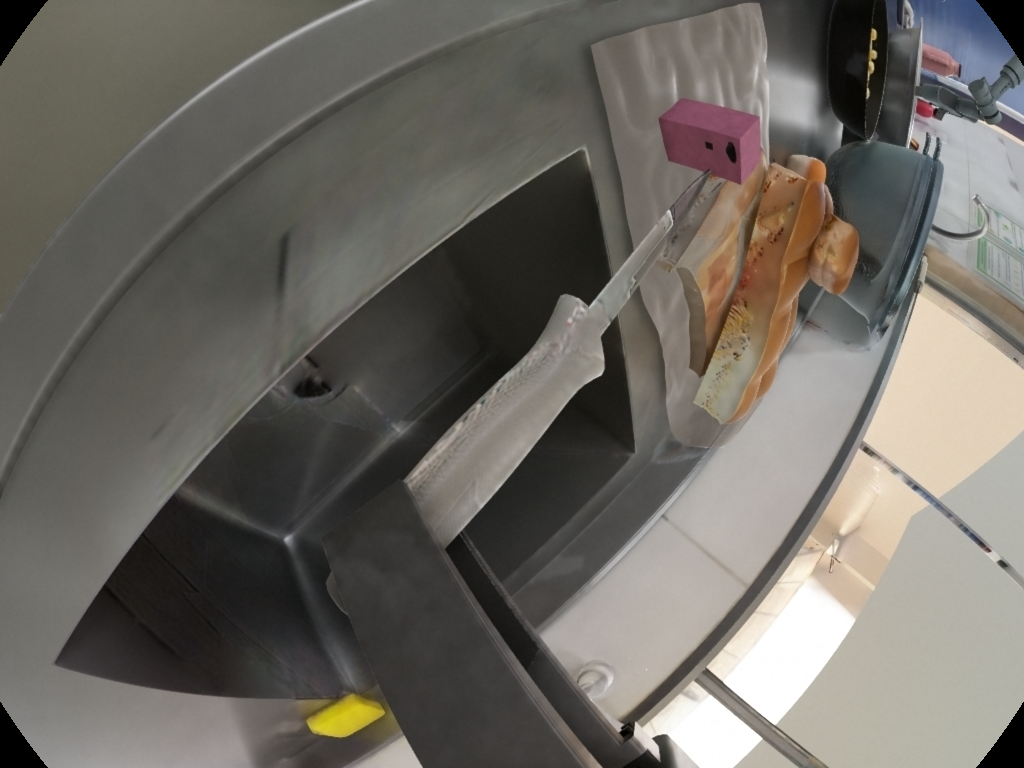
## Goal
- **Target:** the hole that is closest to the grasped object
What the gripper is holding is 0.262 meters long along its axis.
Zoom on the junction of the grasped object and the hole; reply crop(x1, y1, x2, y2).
crop(640, 110, 760, 230)
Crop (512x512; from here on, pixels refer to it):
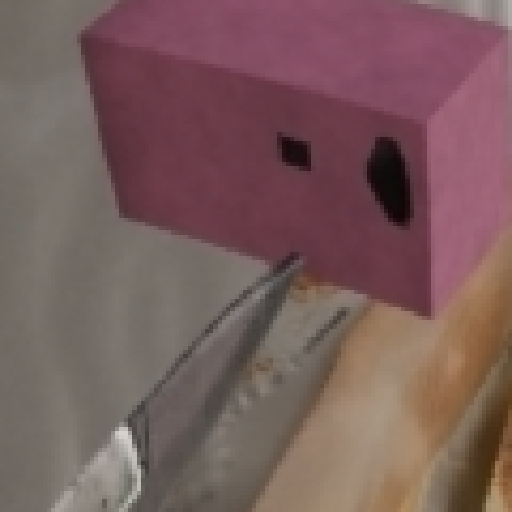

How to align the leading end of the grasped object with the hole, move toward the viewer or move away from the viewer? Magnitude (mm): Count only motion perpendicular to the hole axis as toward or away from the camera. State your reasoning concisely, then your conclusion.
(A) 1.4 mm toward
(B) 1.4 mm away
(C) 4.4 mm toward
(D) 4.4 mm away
Leading end at (298, 260), hole at (387, 181)
Gap along the axis ≈ 30.0 mm
Pushed straight in, it lands at (392, 156)
Its miss has a component of 20.8 px toward the viewer
Scale that way ≈ 4.77 px/mm
Offset = 20.8 / 4.77 = 4.4 mm
Answer: D

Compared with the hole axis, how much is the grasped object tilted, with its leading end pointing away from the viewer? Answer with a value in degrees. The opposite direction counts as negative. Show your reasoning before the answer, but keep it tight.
If it were straight, the grasped object would be seen about 46° from end-on
It's seen about 31° from end-on
Its back end leans 46 - 31 = 15° toward the viewer, so its leading end points away from the viewer
Answer: +15

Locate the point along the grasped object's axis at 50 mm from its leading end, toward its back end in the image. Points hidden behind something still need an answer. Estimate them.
(159, 428)

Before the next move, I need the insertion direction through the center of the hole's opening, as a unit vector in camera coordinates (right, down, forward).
[0.67, -0.74, 0.06]
